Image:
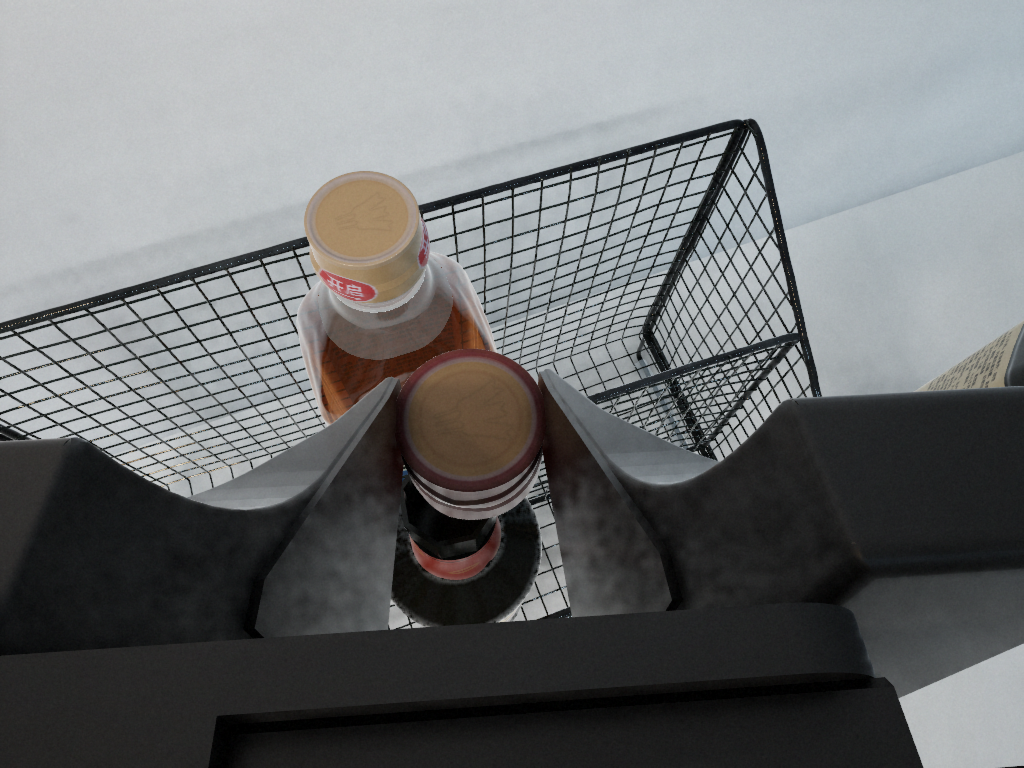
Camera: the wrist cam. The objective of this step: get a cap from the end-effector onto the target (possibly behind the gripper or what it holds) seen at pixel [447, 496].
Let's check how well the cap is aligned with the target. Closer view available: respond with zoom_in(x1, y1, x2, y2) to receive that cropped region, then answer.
zoom_in(340, 350, 600, 610)
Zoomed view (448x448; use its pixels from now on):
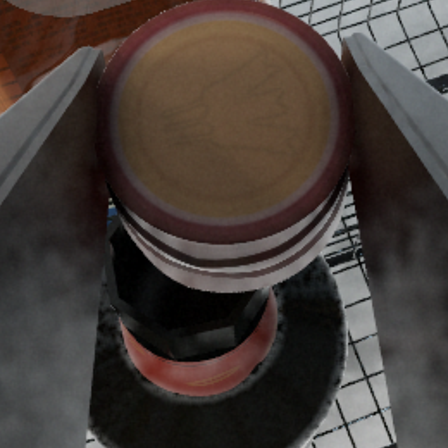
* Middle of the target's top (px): [184, 252]
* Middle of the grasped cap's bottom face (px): [231, 180]
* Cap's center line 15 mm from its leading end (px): [227, 142]
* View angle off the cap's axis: 19°
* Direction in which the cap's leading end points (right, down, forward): [-0.01, 0.42, 0.91]
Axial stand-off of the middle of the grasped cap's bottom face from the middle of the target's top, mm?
Hard to tell when looking along the axis: probably 23 to 43 mm. A side view would help.
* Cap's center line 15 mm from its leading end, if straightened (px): [229, 146]
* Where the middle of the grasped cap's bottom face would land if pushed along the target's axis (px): [235, 228]
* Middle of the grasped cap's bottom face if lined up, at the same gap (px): [173, 208]
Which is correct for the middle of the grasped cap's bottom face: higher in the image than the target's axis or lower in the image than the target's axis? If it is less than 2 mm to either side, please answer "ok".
Higher
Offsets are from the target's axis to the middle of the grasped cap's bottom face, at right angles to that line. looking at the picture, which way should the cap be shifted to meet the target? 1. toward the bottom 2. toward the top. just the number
1
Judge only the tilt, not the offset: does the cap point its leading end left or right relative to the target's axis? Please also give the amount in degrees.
1° right
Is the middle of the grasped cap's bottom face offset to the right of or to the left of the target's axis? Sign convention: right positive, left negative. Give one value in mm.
8
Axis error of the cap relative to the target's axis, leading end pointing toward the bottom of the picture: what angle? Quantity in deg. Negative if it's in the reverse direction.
2
